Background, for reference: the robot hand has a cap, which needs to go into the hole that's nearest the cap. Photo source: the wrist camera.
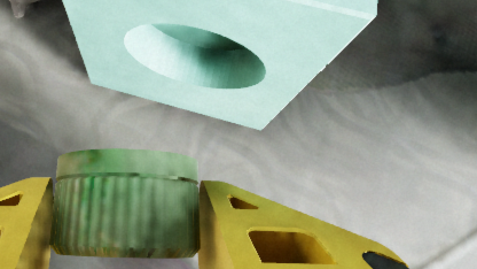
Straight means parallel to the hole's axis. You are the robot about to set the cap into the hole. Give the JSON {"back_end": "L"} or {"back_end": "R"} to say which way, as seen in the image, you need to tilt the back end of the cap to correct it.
{"back_end": "L"}
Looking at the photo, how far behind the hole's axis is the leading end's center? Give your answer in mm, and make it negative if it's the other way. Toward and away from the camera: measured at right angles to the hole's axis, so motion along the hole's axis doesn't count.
8
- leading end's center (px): (128, 161)
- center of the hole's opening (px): (192, 59)
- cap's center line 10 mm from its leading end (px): (126, 214)
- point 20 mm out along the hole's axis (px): (168, 153)
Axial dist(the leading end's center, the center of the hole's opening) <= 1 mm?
no
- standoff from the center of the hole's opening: 23 mm
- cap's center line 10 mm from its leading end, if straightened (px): (113, 212)
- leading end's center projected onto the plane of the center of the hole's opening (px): (156, 63)
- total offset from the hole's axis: 11 mm
